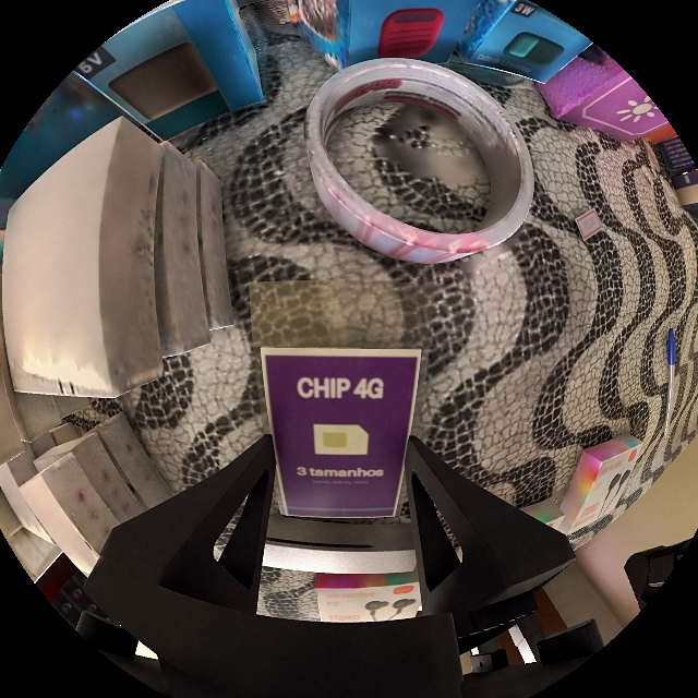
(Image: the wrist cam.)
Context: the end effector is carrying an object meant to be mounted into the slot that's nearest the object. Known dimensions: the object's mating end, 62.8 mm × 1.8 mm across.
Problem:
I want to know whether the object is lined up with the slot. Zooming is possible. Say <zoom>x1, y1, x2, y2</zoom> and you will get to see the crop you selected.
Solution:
<zoom>130, 190, 530, 590</zoom>
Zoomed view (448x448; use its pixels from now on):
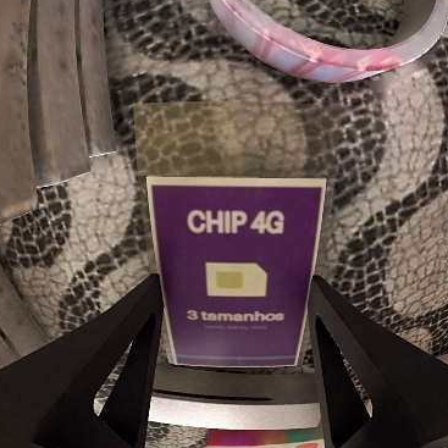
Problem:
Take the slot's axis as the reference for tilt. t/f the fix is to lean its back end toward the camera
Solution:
false
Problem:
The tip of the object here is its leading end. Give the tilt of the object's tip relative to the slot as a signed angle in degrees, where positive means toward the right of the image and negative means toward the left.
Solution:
+3°
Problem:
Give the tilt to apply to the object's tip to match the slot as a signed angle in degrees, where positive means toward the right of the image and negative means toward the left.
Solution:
-3°
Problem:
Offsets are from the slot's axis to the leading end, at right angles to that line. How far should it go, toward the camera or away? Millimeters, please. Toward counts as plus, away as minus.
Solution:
+3.5 mm
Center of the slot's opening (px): (209, 397)
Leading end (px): (235, 365)
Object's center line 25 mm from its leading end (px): (235, 331)
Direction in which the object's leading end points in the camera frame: [-0.02, 0.95, 0.31]
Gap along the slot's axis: 21.5 mm
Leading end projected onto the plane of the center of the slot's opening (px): (233, 393)
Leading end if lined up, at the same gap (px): (210, 369)
